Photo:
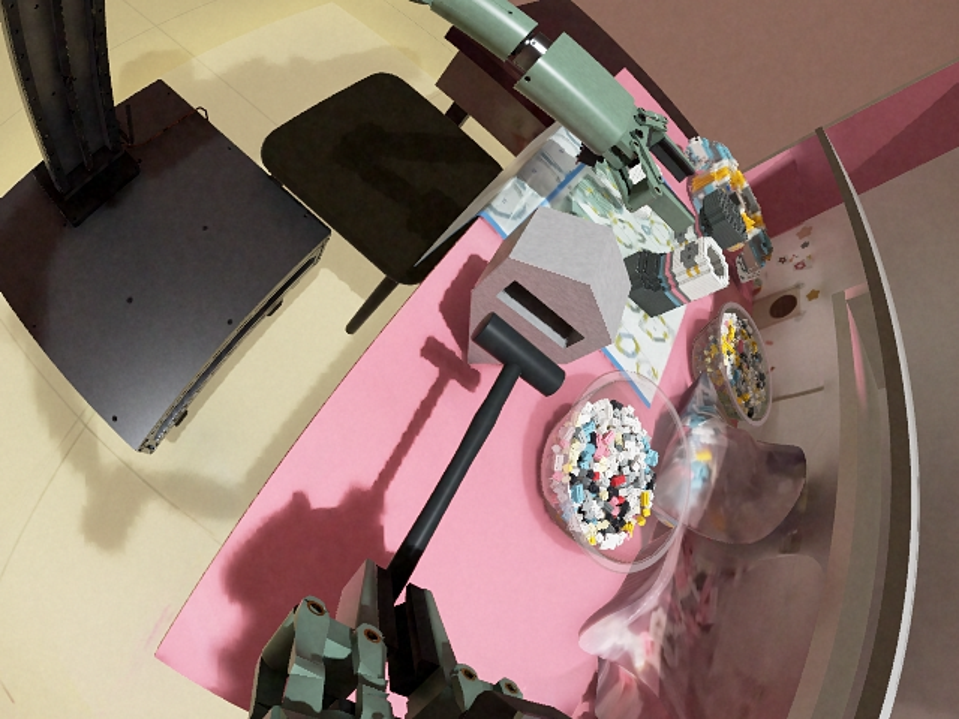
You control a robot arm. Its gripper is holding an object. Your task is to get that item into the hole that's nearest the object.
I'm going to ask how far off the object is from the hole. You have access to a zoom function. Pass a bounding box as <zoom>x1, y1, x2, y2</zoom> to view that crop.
<zoom>280, 180, 770, 670</zoom>
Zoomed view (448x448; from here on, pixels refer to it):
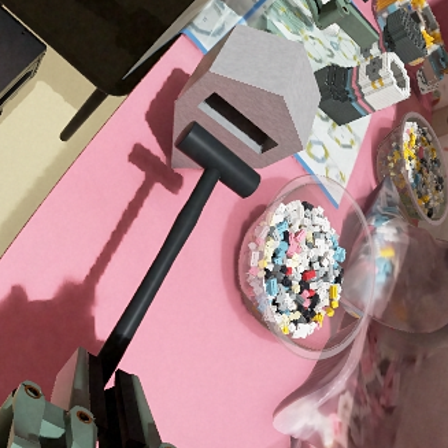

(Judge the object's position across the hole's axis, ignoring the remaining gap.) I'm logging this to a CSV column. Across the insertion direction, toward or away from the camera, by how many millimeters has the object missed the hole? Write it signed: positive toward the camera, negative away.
16.6

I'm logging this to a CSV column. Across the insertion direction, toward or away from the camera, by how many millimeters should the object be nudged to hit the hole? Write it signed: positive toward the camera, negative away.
-16.6

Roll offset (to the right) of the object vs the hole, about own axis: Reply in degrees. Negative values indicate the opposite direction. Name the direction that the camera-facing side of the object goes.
1

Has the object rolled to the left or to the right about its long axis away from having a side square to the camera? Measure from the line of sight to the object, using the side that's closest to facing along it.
right

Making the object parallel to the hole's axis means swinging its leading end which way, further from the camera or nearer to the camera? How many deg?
further, 4°

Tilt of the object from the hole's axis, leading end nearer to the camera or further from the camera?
nearer

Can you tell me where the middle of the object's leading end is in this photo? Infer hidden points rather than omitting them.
[225, 148]

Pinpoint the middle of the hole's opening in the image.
[238, 125]

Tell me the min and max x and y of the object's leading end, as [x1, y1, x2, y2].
[190, 119, 258, 174]

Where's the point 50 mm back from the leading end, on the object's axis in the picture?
[186, 220]

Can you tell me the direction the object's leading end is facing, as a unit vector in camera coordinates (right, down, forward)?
[0.46, -0.78, 0.42]

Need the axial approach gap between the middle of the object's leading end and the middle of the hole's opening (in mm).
32.3 mm

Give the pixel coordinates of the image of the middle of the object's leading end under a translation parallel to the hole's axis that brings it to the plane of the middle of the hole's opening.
[243, 110]
